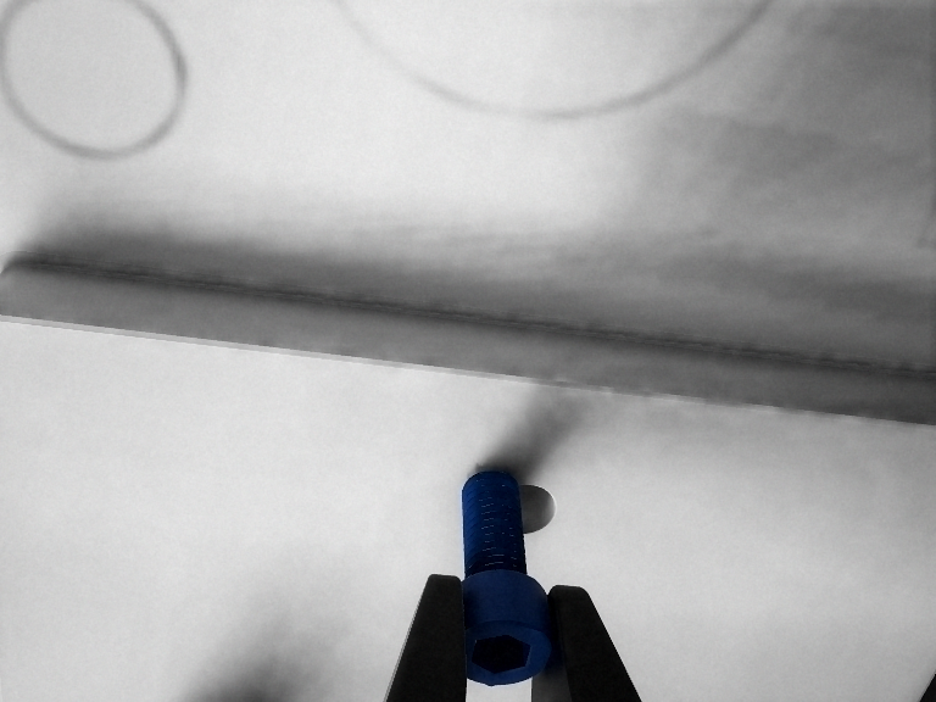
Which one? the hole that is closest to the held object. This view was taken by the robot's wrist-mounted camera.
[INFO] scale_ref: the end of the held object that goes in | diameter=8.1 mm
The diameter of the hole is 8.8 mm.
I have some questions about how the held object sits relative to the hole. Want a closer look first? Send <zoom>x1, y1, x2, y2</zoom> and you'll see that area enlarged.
<zoom>290, 350, 620, 680</zoom>
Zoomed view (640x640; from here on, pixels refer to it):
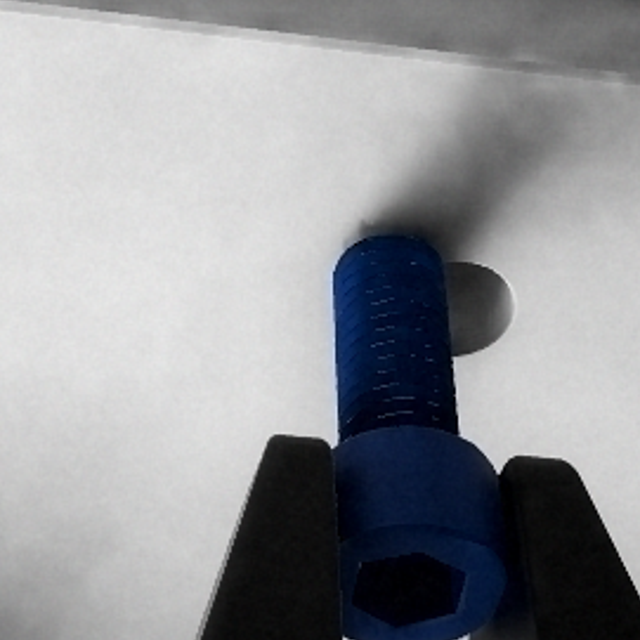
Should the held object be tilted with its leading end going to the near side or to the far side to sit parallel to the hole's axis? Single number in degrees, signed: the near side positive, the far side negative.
-4
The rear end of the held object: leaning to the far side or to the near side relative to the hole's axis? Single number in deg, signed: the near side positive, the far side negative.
-4
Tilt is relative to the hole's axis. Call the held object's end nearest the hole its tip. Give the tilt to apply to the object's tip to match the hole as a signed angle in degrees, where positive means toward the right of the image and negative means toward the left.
-2°
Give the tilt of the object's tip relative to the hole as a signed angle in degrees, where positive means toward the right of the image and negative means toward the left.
+2°
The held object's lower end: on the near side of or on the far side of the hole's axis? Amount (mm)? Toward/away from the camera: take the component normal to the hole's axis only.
Near side, 5.1 mm
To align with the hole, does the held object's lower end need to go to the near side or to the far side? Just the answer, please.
Far side
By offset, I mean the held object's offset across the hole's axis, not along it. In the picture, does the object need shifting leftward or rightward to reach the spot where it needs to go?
It needs shifting rightward.
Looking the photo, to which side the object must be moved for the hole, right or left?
Right
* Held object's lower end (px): (388,270)
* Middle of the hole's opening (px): (453,311)
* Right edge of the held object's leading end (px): (445,264)
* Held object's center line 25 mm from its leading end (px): (405,547)
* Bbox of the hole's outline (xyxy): [392, 263, 513, 356]
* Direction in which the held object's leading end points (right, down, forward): [-0.03, -0.60, 0.80]
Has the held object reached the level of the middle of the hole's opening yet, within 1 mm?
Yes
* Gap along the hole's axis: 0.6 mm
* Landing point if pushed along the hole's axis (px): (388,265)
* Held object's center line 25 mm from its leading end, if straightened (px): (415,527)
